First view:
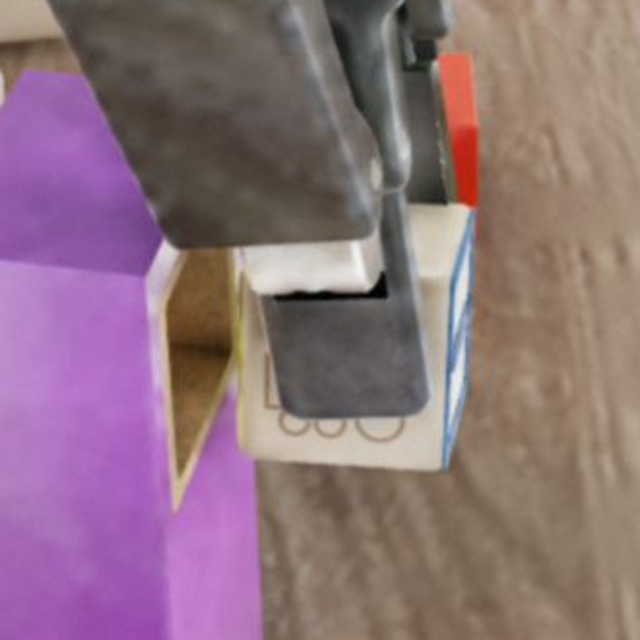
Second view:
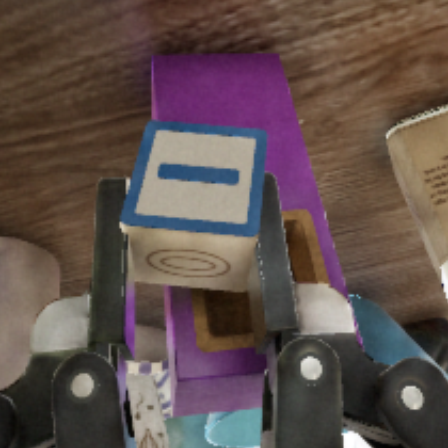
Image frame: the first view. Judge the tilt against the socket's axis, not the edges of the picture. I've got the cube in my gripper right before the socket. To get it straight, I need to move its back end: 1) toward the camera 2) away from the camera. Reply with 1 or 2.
1
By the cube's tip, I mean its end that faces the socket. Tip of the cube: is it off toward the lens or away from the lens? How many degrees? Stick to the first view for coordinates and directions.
Toward the lens, 3°
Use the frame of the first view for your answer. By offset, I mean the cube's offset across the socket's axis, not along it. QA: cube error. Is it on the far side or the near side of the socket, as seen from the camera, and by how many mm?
Far side, 18.6 mm
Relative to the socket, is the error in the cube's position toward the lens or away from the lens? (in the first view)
Away from the lens
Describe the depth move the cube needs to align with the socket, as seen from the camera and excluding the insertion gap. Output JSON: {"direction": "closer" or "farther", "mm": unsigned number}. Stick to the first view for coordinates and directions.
{"direction": "closer", "mm": 18.6}
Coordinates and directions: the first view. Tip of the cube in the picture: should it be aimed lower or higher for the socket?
higher
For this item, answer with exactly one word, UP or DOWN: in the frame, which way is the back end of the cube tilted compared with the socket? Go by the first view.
UP
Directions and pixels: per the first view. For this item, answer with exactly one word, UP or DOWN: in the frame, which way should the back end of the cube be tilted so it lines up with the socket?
DOWN
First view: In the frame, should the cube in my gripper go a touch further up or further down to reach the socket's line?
down
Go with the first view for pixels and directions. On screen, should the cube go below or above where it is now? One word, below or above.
below
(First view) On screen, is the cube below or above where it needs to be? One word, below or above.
above
